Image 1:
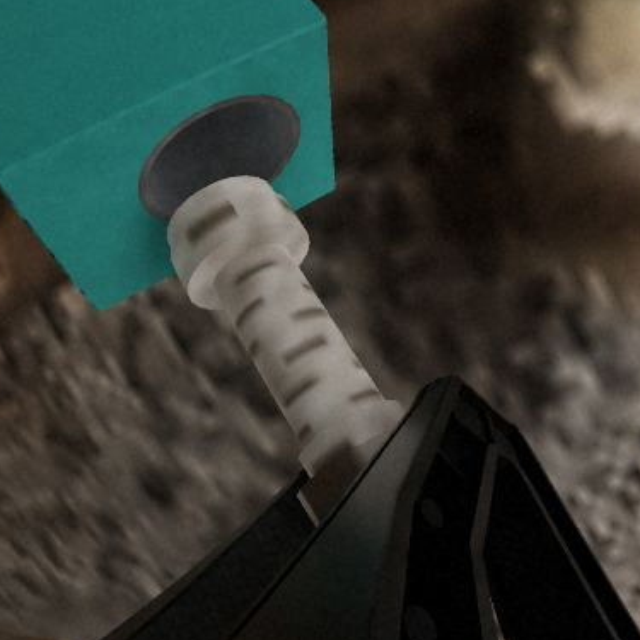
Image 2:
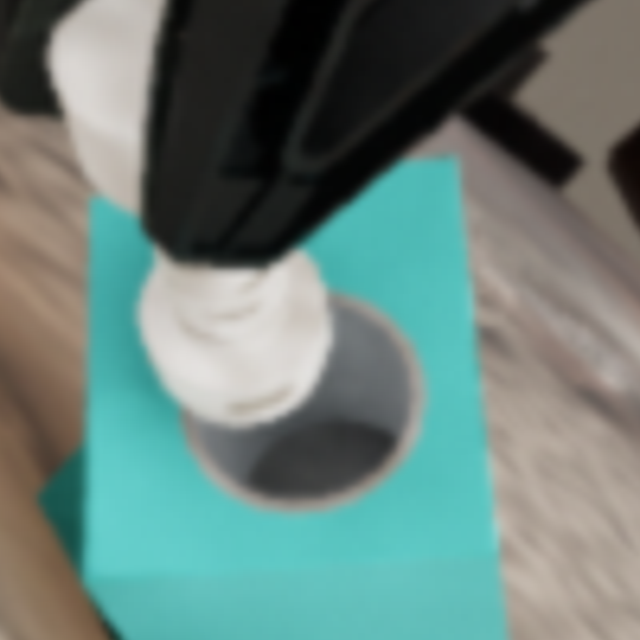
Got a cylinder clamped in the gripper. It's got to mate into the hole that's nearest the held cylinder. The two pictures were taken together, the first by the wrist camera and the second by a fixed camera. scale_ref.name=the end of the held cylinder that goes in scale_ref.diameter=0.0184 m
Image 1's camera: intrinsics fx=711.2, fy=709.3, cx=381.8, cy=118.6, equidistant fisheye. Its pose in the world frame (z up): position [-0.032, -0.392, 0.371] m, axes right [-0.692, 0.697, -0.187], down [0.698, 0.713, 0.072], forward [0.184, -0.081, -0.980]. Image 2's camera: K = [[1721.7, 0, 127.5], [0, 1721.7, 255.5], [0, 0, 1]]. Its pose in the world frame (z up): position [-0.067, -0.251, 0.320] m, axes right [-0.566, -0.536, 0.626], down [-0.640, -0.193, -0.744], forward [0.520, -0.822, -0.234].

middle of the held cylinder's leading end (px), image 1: (219, 215)
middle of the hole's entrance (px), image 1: (222, 163)
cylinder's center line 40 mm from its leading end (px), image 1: (364, 455)
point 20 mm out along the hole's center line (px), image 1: (291, 273)
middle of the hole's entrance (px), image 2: (301, 397)
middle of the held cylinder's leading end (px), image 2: (243, 353)
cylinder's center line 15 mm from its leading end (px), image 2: (225, 280)
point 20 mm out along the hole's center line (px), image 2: (272, 307)
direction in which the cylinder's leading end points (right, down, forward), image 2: [0.17, 0.52, 0.84]
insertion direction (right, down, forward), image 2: [0.22, 0.49, 0.84]
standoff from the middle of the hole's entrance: 4.4 mm
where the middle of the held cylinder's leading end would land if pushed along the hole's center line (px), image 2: (250, 372)
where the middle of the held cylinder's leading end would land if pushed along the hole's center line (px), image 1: (206, 193)
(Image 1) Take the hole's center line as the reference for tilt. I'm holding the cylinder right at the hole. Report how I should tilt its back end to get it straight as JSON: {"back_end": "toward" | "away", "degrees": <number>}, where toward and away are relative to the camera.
{"back_end": "away", "degrees": 3}
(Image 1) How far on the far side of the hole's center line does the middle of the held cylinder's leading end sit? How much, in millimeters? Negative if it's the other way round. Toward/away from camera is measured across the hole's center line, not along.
4.8
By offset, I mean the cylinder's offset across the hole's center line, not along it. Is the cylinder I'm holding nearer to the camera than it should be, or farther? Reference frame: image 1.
It's farther than it should be.
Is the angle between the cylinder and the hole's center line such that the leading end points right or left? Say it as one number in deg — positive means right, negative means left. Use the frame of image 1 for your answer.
1
